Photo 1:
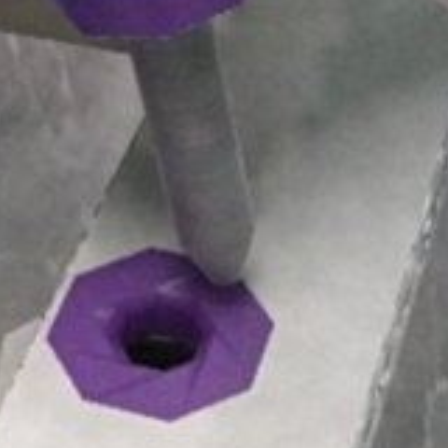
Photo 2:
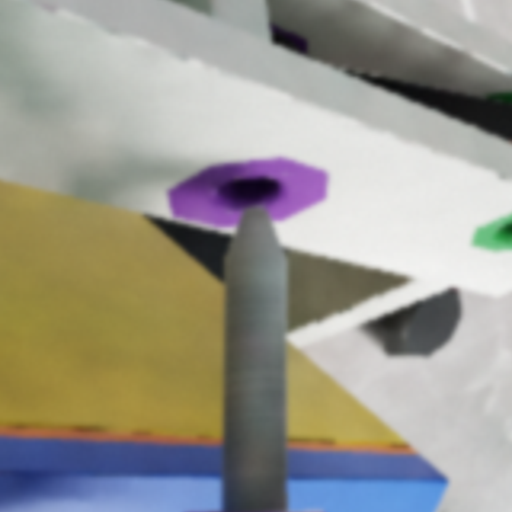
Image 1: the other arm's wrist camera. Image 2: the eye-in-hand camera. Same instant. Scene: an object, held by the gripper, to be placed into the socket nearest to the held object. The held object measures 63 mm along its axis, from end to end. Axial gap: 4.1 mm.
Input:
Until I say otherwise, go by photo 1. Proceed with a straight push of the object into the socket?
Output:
No. Tilt the object's back end 11° right and 2° toward the camera, pivoting on its leading end. Move the object 5.1 mm left and 2.4 mm toward the camera. Then push it straight in.

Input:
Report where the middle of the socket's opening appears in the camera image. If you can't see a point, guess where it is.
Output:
[160, 330]

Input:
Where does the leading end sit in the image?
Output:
[226, 275]

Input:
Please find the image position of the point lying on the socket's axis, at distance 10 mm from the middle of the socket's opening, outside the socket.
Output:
[159, 244]

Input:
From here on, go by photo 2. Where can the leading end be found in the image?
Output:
[255, 209]

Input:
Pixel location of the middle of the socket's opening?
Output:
[249, 194]

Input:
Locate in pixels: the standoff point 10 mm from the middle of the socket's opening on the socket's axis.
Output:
[260, 284]

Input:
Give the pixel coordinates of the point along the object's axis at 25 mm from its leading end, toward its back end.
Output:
[254, 475]

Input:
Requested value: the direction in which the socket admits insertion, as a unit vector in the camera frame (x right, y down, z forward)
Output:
[-0.14, -0.87, 0.48]

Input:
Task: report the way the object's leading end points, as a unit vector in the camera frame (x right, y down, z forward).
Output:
[-0.01, -0.93, 0.36]

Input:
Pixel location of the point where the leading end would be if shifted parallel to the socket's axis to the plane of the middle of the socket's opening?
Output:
[251, 172]

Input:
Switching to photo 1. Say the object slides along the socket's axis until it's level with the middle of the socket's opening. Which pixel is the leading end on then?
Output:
[224, 309]

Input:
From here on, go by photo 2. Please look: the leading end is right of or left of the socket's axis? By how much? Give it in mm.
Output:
Right, 0.5 mm

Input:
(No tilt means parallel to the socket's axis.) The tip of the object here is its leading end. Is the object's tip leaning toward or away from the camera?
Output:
It's leaning toward the camera.

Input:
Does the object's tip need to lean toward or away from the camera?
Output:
It needs to lean away from the camera.
